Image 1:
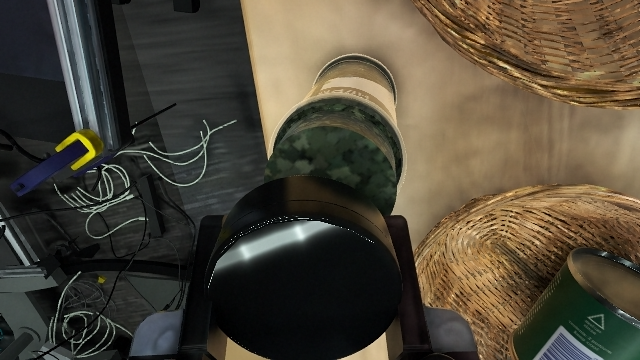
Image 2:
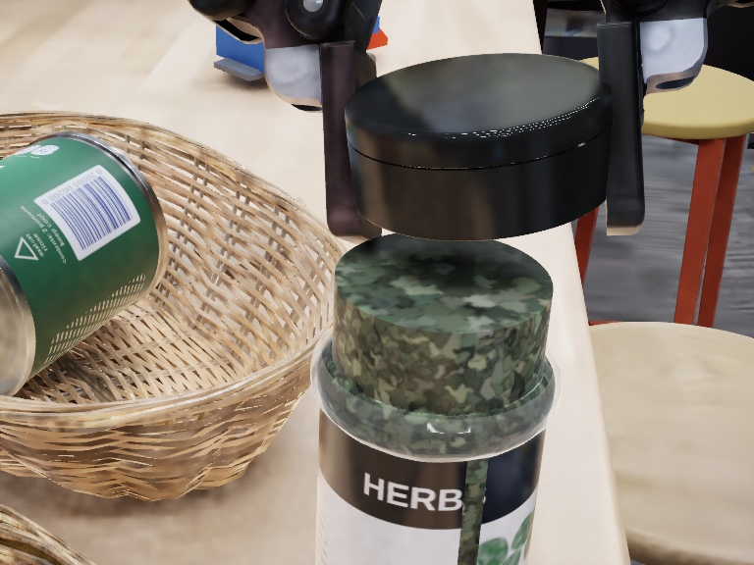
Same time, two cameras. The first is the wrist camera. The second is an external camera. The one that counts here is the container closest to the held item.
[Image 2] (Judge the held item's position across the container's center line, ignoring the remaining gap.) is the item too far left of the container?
no

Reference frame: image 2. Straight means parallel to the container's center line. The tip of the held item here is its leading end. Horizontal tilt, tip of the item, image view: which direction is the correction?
Left

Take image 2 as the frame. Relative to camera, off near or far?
Far

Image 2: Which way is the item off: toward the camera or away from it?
Away from the camera, 13.1 mm.
